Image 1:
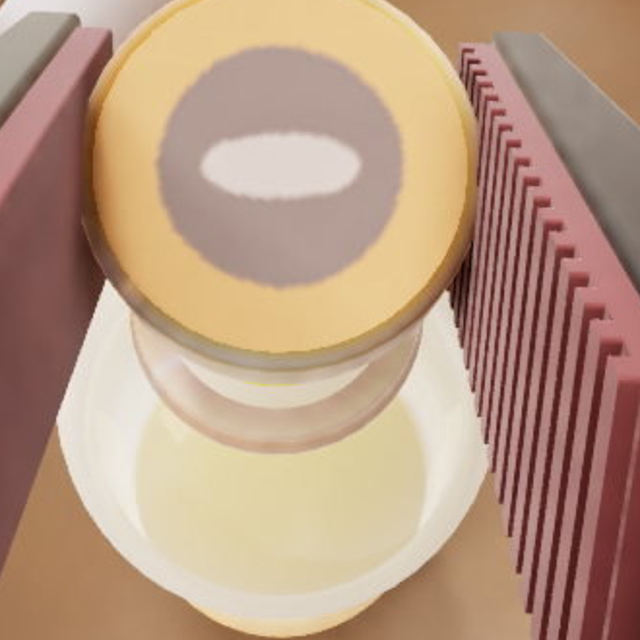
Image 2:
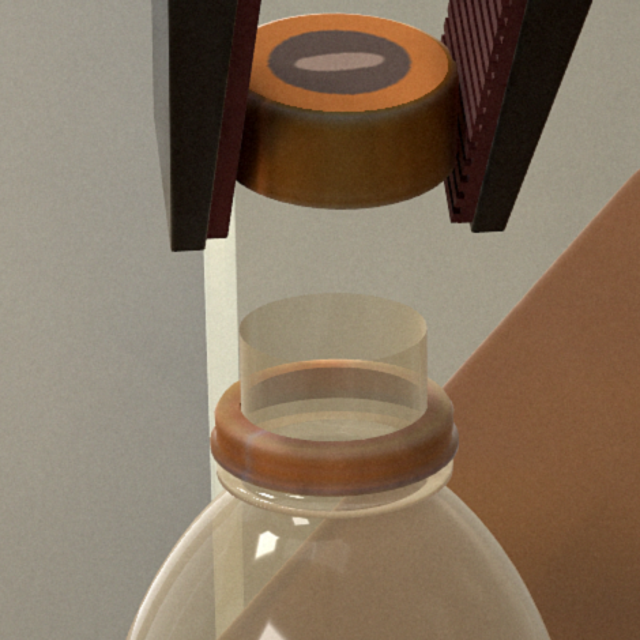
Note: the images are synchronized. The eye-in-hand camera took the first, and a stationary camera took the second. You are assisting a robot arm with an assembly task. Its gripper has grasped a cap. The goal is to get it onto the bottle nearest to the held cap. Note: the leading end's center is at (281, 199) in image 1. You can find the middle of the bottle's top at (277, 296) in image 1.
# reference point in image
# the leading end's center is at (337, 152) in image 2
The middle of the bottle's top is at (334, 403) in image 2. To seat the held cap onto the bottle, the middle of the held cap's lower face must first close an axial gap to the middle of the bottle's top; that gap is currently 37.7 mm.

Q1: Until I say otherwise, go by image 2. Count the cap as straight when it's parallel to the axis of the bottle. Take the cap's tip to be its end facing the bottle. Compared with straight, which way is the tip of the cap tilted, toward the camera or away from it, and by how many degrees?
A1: Away from the camera, 8.4°
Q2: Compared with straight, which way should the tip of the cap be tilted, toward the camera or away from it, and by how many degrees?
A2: Toward the camera, 8.4°
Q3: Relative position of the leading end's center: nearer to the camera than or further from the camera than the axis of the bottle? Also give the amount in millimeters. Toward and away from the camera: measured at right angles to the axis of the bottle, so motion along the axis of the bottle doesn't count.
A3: nearer, 1.7 mm
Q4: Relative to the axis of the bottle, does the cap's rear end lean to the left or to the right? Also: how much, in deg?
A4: right, 1.6 degrees
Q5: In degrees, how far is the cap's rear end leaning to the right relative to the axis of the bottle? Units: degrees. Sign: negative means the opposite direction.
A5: 1.6
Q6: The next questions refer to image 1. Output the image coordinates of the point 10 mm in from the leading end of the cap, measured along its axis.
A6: (281, 175)
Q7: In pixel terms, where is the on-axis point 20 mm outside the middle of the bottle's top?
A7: (276, 242)
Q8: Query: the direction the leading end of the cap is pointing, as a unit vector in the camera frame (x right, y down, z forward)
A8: [-0.04, 0.09, 1.00]
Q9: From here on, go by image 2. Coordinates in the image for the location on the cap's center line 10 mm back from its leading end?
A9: (339, 86)
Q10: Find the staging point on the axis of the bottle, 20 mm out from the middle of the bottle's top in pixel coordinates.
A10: (332, 269)
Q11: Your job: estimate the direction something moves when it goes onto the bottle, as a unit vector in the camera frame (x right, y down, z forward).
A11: [0.00, 0.92, 0.39]
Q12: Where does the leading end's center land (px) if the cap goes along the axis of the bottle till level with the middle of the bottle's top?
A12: (340, 408)
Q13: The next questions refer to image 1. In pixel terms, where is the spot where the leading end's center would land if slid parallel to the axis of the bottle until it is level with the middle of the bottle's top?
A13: (281, 312)
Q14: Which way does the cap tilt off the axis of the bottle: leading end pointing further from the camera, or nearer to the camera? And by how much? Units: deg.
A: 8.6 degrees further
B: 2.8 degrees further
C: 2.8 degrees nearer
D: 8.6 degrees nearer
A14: A
